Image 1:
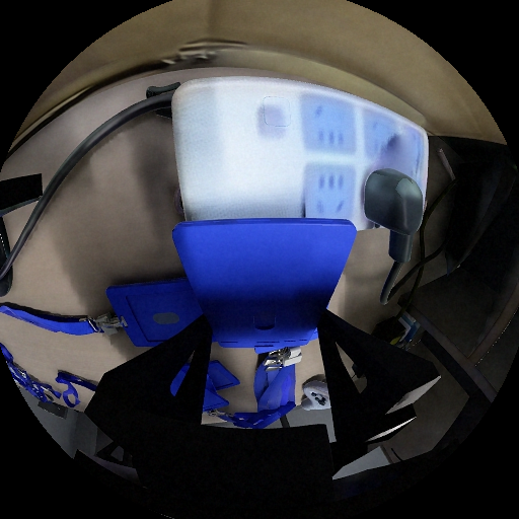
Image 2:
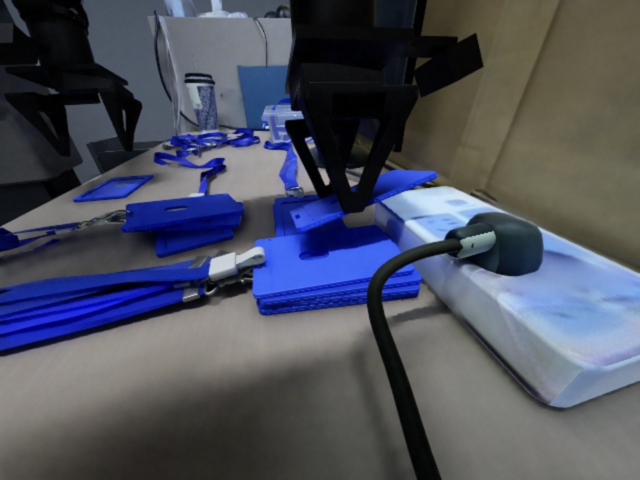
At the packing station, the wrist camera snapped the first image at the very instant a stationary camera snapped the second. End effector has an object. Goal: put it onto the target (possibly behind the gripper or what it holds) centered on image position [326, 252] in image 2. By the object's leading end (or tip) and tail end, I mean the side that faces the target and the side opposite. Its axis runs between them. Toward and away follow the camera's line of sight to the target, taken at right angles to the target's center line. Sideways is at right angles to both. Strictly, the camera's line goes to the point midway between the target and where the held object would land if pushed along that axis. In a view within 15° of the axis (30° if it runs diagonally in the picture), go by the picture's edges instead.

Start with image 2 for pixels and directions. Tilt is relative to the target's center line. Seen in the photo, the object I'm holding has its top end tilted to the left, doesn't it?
Yes

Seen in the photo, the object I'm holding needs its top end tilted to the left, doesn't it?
No

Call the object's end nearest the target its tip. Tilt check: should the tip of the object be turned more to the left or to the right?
left

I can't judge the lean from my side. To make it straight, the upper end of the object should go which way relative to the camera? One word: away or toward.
toward

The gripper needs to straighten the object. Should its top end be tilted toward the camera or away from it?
toward

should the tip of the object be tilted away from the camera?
yes

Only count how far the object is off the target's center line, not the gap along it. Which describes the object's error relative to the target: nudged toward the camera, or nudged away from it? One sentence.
It's nudged away from the camera.

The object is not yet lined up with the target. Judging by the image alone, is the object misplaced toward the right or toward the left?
Toward the right

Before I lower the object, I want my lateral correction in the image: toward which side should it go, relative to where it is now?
The left.
